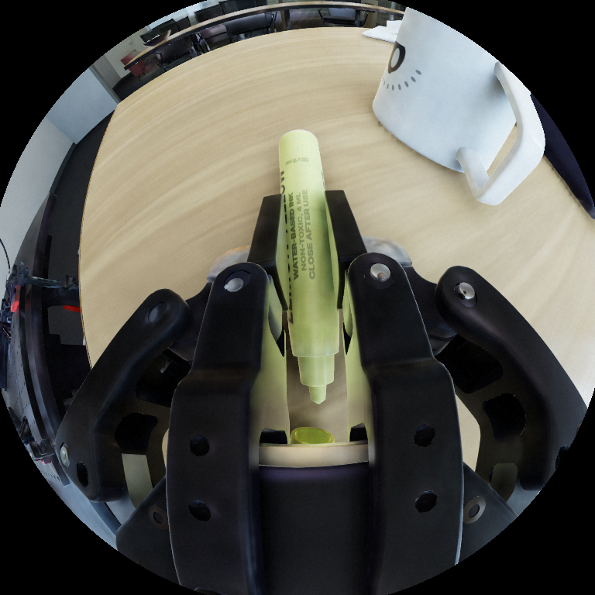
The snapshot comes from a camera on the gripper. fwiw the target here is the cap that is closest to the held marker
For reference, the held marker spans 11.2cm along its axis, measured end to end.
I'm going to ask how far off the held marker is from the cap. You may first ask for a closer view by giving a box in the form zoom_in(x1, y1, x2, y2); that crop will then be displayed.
zoom_in(250, 310, 400, 460)
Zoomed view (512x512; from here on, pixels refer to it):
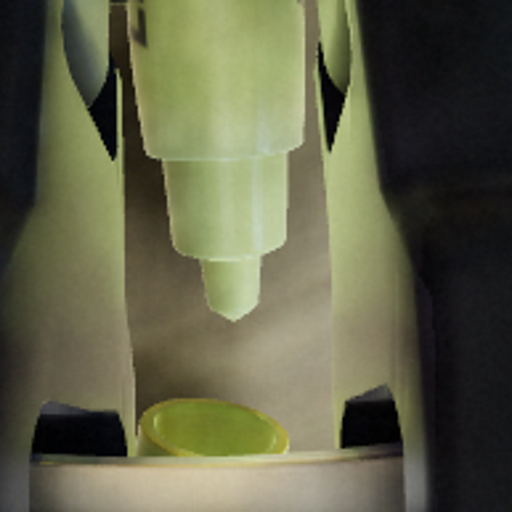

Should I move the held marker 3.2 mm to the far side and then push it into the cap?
Not yet. That move goes the wrong way. Swing the held marker's rear end 12° right and 4° to the far side, pivoting on its leading end. Shift the held marker 3.2 mm to the near side. Then guide it straight in.
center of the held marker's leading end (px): (233, 321)
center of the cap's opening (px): (215, 428)
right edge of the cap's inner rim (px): (276, 437)
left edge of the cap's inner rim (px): (154, 418)
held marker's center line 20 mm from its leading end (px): (223, 139)
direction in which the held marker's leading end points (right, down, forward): [0.07, 0.99, -0.11]
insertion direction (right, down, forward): [-0.14, 0.98, -0.15]
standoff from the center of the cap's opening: 11.7 mm
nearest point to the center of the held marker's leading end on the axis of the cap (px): (233, 331)
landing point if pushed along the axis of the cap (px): (216, 415)
